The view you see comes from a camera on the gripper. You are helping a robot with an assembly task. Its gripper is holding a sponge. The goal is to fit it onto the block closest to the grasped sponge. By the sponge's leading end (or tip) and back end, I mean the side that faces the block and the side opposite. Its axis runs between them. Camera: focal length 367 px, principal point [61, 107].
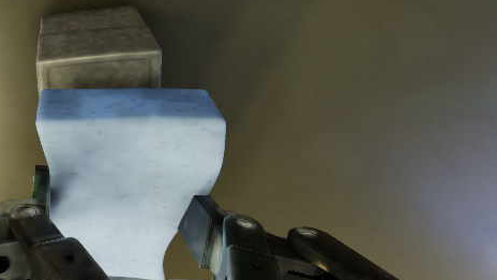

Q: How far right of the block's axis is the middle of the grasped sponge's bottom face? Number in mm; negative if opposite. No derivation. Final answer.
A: 2.6
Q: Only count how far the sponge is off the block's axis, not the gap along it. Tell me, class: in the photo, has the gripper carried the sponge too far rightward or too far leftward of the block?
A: It has carried it too far rightward.
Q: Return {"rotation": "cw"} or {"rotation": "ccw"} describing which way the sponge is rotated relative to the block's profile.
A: {"rotation": "cw"}
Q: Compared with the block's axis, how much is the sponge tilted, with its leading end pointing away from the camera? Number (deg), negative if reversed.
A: -4
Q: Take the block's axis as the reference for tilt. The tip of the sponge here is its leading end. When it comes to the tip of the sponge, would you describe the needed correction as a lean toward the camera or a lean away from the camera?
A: Away
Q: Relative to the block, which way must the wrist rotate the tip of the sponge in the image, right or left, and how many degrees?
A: Left, 2 degrees
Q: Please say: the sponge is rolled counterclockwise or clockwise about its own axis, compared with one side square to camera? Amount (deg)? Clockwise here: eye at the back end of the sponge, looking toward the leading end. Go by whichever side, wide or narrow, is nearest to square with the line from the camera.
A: 13 degrees clockwise
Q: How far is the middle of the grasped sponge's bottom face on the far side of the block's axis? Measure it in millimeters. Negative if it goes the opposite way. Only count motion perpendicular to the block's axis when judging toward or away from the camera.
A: -0.2
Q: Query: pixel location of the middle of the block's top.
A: [102, 172]
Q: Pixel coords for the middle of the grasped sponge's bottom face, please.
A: [109, 182]
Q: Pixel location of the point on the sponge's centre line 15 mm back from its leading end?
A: [113, 208]
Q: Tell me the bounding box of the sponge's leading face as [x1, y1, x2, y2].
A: [35, 78, 219, 250]
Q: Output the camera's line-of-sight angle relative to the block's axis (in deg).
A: 44
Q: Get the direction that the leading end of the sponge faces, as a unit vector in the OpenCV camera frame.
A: [0.00, -0.62, 0.79]
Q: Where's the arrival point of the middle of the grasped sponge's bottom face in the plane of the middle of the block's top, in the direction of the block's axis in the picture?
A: [107, 171]
